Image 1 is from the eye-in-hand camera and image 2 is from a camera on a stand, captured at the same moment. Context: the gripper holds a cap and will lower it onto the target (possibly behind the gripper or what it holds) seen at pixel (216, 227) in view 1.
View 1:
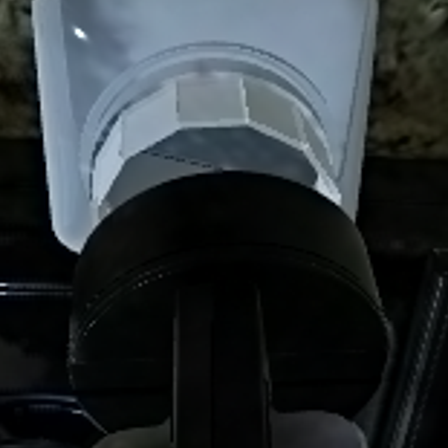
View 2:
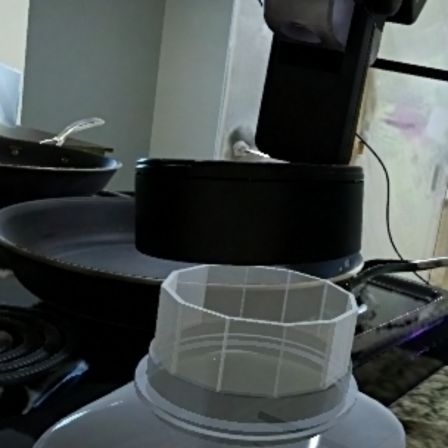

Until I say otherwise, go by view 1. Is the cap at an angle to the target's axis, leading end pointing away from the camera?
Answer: No
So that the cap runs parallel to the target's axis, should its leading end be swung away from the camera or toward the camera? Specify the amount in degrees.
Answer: 8 degrees away
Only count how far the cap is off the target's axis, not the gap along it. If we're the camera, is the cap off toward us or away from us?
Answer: away from us
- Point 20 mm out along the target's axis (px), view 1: (223, 293)
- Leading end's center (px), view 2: (252, 247)
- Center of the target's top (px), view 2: (264, 290)
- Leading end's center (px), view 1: (221, 281)
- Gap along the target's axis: 10.3 mm
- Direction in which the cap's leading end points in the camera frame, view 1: [-0.07, -0.63, 0.77]
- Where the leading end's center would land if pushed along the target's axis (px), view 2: (247, 285)
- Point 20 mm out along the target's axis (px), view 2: (275, 214)
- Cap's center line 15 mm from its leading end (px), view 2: (253, 188)
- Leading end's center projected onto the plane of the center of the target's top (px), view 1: (218, 248)
